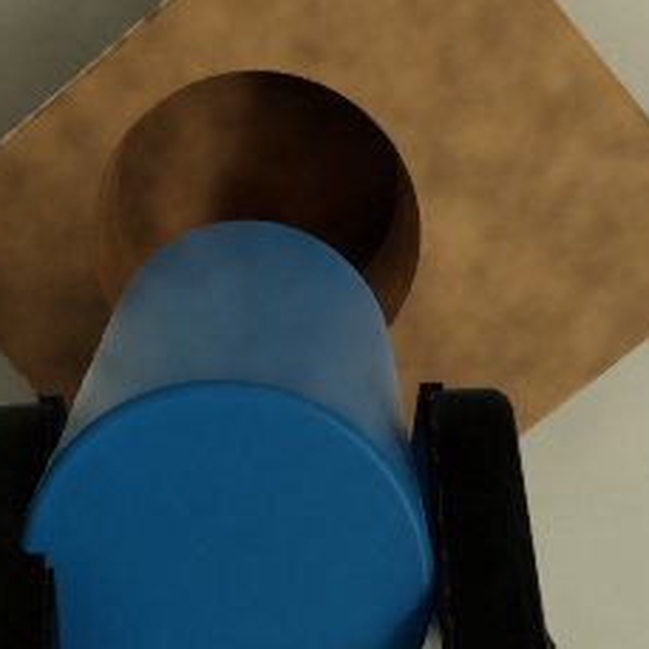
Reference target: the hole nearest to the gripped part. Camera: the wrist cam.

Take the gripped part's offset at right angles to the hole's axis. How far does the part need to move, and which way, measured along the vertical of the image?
11.6 mm toward the top
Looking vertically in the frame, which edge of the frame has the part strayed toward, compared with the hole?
The bottom edge
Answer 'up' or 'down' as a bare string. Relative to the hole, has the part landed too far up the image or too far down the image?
down
